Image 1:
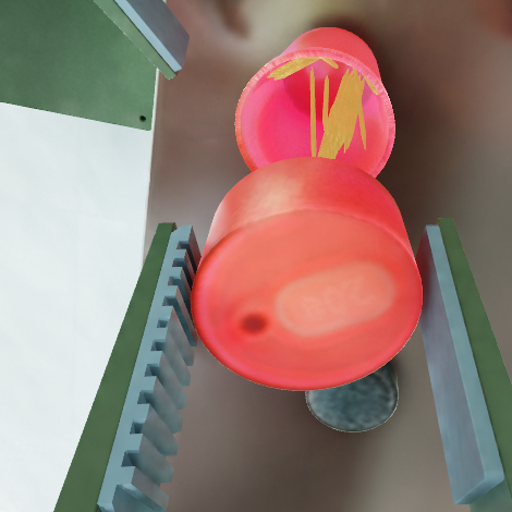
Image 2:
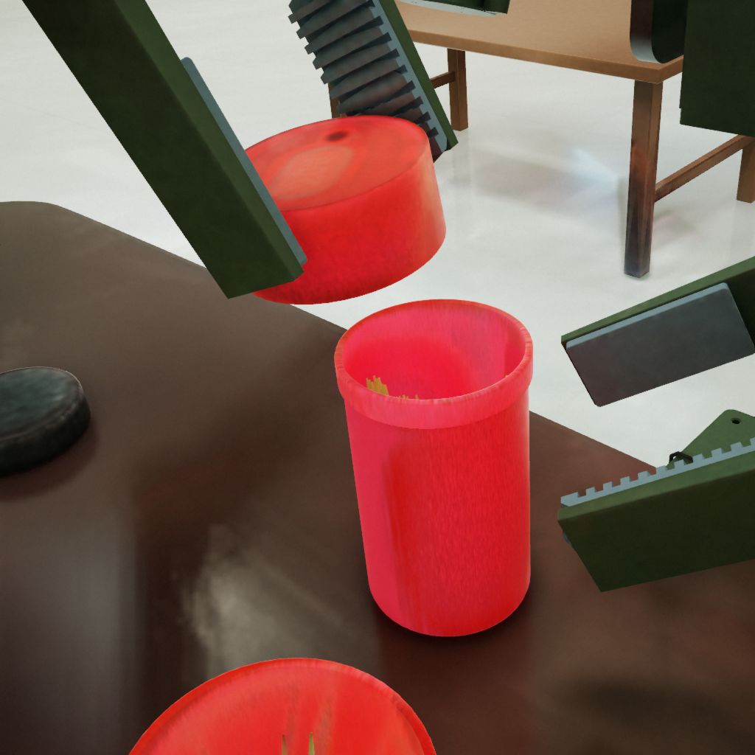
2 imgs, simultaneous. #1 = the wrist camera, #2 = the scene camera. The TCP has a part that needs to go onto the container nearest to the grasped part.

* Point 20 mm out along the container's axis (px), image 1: [307, 156]

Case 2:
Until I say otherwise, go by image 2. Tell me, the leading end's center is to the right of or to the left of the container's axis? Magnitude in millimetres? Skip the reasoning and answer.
19.5 mm left

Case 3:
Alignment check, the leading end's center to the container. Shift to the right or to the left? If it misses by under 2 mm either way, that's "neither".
Right
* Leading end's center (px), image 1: [308, 244]
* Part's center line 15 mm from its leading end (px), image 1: [308, 284]
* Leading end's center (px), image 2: [341, 246]

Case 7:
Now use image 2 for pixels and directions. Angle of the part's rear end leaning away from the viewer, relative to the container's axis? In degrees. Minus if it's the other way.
-2
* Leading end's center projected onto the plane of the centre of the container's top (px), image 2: [351, 325]
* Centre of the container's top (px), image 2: [432, 346]
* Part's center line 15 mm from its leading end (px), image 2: [326, 189]
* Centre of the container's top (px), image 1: [314, 130]

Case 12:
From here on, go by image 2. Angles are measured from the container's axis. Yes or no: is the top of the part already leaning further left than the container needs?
yes

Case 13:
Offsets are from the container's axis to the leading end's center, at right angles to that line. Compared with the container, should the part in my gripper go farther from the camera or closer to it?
It should go closer to the camera.
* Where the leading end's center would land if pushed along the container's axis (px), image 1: [315, 203]
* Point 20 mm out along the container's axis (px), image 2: [427, 271]

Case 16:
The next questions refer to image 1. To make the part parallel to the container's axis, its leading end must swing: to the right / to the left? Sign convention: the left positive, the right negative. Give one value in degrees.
-6

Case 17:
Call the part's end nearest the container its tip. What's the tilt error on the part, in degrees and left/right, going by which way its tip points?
6° left
